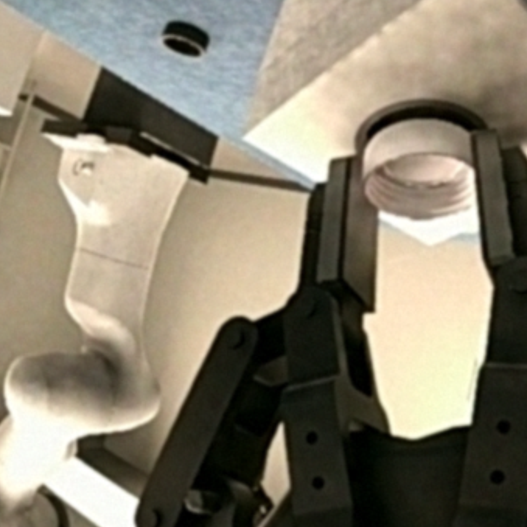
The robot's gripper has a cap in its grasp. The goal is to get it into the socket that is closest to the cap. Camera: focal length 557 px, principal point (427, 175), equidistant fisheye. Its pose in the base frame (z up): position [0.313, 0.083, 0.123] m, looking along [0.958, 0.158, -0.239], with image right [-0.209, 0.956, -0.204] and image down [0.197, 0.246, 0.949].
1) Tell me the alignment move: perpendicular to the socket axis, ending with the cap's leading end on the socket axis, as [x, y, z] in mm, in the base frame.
[-1.4, -0.2, -0.6]
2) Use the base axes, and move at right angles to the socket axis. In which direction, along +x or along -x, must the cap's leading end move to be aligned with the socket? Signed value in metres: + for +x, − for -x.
-0.001
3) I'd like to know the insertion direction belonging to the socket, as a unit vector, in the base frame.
[0.42, -0.12, -0.90]
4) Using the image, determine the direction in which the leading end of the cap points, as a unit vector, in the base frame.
[0.40, -0.13, -0.91]
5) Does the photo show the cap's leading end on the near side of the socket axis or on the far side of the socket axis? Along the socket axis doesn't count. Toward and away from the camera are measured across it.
far side
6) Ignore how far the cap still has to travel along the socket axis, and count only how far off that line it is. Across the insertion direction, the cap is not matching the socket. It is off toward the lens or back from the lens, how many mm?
Back from the lens, 2 mm.
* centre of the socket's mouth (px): (423, 147)
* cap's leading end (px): (422, 155)
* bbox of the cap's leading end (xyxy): [364, 117, 480, 187]
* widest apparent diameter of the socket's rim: 120 px
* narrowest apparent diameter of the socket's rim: 76 px
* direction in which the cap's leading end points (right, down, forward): [-0.02, -0.82, 0.58]
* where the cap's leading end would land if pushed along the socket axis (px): (422, 151)
